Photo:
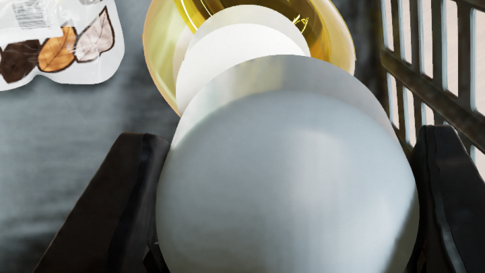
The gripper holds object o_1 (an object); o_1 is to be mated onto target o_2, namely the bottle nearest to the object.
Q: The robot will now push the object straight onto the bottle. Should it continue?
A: Not yet. Shift the object 6.7 mm left and 1.9 mm closer to the camera. Then guide it straight on.
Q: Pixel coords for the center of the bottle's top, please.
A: [245, 96]
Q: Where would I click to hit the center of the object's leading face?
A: [283, 165]
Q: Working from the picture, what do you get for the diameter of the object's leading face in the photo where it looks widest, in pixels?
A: 225 px
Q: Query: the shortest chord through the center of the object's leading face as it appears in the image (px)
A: 210 px
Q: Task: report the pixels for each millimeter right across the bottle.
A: 5.1
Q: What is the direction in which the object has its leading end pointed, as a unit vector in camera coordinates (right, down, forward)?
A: [0.02, -0.36, 0.93]
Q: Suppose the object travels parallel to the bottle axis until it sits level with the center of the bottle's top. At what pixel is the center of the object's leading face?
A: [279, 105]
